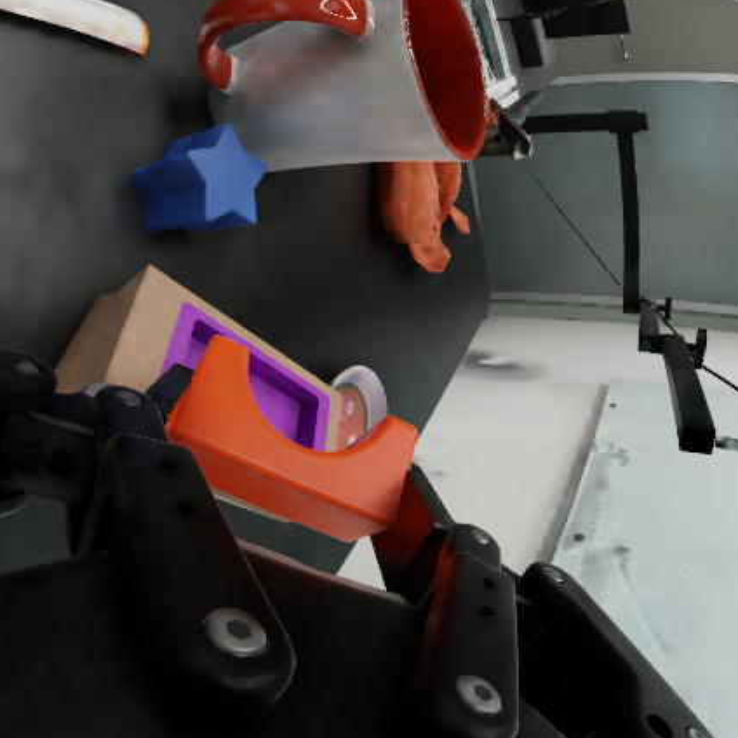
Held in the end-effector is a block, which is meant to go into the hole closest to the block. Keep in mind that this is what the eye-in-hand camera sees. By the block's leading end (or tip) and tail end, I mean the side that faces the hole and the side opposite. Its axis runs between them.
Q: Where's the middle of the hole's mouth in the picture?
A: (255, 399)
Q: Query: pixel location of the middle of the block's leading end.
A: (272, 462)
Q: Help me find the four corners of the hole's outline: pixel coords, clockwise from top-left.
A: (196, 317), (319, 397), (310, 473), (171, 402)
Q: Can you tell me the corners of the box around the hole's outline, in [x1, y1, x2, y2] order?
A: [171, 317, 319, 473]
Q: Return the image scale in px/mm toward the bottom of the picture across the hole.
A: 2.7
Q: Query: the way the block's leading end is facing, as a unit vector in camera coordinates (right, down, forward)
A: [-0.32, 0.39, 0.86]
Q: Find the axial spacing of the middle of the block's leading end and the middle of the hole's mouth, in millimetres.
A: 26.1 mm
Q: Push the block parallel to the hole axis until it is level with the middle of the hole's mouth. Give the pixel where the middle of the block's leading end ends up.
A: (219, 475)
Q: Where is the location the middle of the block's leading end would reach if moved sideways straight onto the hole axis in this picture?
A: (306, 379)
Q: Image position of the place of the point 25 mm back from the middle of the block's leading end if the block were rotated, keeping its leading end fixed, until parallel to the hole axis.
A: (337, 445)
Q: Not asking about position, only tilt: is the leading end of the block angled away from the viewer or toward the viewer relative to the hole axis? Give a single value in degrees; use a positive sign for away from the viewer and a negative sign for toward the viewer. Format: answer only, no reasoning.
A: 24
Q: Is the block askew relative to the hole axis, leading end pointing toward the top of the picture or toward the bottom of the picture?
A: Down
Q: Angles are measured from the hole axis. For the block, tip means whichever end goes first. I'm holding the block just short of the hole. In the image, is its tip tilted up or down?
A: Down
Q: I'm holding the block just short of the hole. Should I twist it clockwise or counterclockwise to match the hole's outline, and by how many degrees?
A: Counterclockwise, 10 degrees.
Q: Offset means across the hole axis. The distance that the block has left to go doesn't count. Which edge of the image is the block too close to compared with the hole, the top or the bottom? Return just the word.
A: bottom
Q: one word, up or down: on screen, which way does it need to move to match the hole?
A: up
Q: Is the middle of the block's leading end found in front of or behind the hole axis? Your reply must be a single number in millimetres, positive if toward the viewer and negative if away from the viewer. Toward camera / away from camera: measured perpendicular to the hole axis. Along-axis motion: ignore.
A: 27.8
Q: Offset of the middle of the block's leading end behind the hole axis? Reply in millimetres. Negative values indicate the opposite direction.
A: -27.8
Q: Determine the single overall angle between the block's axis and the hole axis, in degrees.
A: 28 deg
